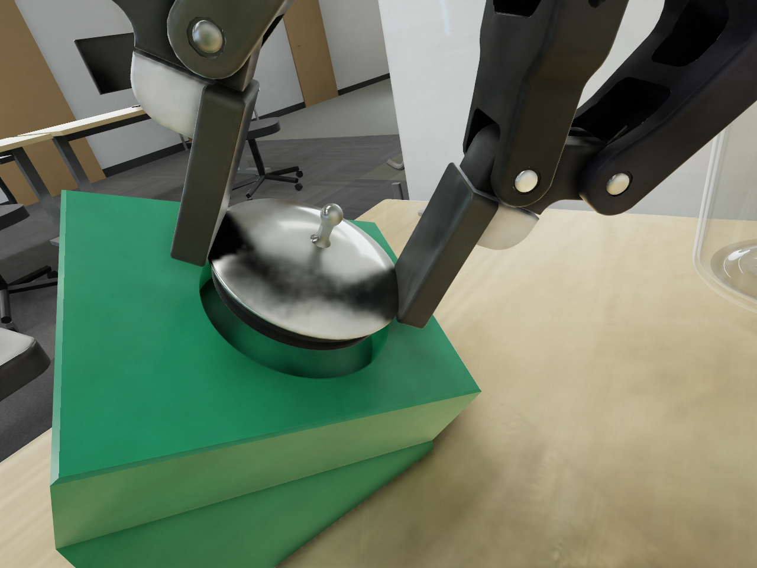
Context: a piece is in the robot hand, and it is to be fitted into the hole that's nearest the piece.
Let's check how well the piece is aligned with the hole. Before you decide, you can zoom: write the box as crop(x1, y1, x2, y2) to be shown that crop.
crop(70, 90, 450, 470)
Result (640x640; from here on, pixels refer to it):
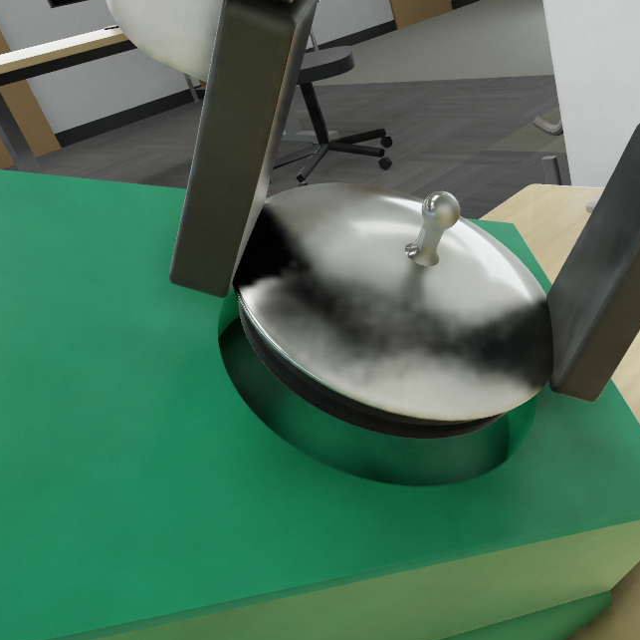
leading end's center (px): [393, 321]
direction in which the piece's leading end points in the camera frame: [-0.41, 0.70, 0.58]

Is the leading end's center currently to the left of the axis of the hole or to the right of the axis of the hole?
left
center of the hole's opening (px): [391, 348]
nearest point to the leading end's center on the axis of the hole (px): [406, 313]
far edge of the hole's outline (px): [428, 264]
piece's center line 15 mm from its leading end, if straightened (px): [425, 249]
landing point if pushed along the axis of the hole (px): [377, 357]
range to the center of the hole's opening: 12.1 cm
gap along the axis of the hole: 0.0082 m

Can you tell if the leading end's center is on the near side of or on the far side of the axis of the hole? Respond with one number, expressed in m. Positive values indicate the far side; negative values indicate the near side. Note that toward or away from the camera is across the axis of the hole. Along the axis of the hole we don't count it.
-0.0034

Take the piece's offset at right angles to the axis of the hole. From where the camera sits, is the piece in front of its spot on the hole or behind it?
in front
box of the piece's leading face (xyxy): [238, 228, 525, 440]
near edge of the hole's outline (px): [337, 469]
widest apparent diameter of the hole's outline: 331 px
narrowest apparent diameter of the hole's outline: 224 px
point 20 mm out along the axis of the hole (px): [432, 258]

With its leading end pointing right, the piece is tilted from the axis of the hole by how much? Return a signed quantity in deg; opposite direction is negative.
+1
